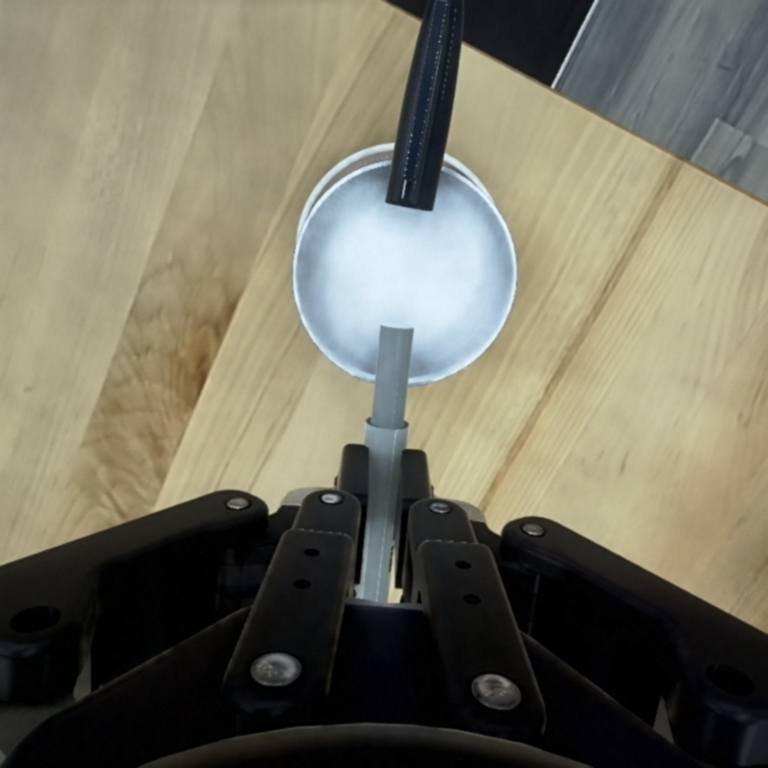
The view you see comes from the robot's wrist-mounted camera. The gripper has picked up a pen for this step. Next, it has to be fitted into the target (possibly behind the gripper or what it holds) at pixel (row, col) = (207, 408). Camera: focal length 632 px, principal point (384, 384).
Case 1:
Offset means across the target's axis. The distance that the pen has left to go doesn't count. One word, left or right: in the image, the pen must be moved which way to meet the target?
left

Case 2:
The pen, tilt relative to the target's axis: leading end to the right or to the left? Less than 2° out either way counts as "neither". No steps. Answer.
left

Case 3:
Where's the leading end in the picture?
(397, 325)

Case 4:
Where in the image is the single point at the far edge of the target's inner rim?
(408, 207)

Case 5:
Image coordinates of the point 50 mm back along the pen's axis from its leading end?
(379, 501)

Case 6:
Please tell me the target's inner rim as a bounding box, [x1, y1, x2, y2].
[388, 203, 428, 211]

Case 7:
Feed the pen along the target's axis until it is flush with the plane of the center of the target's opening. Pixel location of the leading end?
(419, 209)
